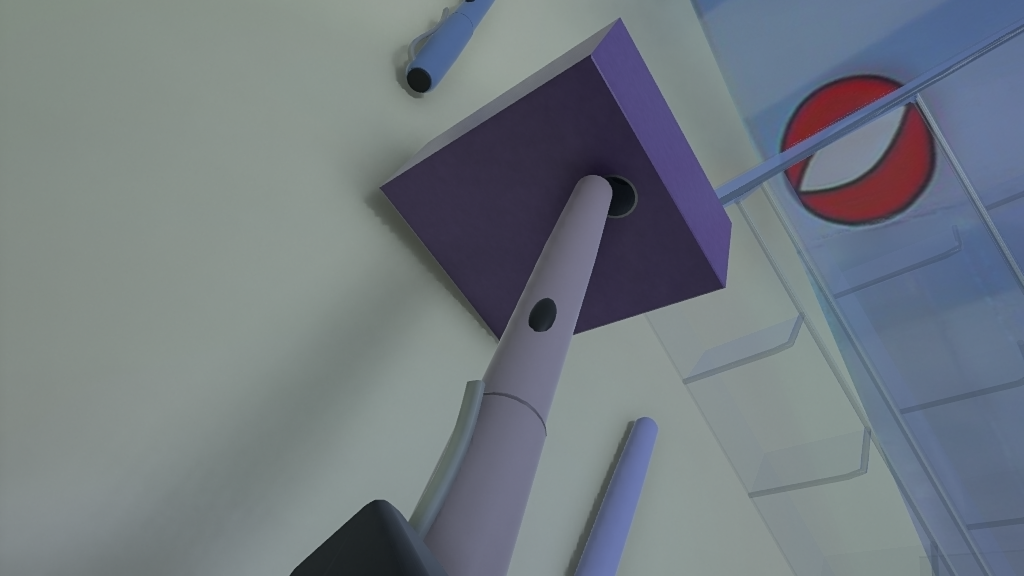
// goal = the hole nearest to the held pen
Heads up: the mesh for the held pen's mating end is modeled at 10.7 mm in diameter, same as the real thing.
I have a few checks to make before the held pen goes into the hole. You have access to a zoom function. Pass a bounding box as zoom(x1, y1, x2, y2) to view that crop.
zoom(510, 140, 690, 320)
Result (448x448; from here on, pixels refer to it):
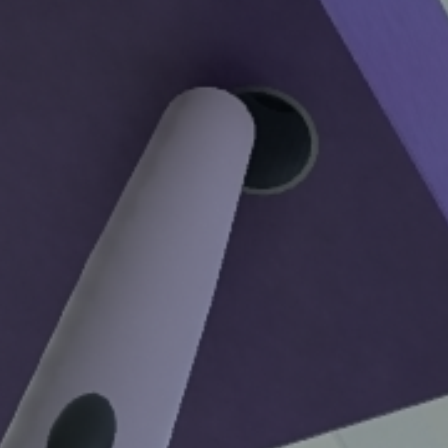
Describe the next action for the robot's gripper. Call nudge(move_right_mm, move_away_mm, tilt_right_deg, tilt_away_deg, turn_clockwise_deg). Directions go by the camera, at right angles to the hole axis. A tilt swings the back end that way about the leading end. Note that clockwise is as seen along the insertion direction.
nudge(5.4, 1.5, -2, 4, 0)
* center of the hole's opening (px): (256, 141)
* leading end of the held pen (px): (210, 122)
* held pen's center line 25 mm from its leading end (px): (167, 235)
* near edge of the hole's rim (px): (277, 96)
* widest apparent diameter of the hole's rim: 110 px
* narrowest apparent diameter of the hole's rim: 96 px
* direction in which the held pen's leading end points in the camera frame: [0.27, -0.56, 0.79]
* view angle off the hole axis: 30°
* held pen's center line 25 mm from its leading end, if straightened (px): (151, 244)
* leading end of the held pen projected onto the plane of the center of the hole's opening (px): (216, 110)
